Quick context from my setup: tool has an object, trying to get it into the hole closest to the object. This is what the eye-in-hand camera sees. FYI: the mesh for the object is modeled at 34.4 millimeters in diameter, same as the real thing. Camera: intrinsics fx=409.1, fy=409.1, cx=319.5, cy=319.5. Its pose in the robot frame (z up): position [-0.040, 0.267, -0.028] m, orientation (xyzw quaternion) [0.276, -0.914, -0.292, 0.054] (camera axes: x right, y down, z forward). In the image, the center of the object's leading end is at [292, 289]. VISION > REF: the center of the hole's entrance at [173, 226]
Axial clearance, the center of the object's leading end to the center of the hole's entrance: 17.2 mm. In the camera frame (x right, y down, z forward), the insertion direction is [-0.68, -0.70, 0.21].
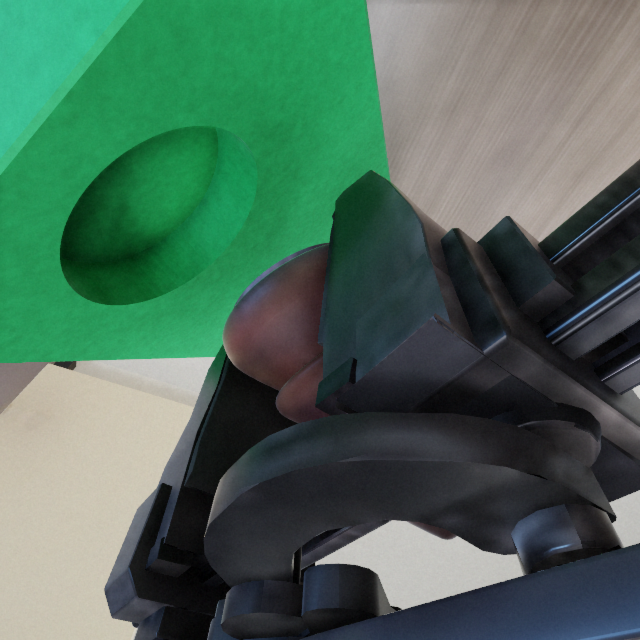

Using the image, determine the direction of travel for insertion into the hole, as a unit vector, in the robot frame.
[0.85, 0.00, -0.52]
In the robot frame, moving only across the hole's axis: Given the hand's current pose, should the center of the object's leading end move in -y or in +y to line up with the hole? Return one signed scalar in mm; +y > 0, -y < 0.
-3
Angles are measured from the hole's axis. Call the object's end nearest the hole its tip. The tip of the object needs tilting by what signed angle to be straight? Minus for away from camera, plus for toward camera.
+5°
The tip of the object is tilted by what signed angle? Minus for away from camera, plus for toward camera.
-5°
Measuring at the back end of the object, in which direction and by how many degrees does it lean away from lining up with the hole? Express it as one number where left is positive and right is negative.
+10°
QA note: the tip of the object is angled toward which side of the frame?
Right
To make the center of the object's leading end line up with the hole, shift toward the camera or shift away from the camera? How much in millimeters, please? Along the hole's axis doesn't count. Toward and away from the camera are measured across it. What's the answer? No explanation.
16 mm toward
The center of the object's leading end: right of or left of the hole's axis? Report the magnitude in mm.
8 mm right
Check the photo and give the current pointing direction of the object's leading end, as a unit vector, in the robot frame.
[0.74, -0.10, -0.66]
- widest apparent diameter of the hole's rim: 226 px
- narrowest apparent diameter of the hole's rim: 141 px
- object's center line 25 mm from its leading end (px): [363, 396]
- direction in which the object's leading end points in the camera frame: [-0.53, -0.79, 0.30]
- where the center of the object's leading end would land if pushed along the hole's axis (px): [237, 233]
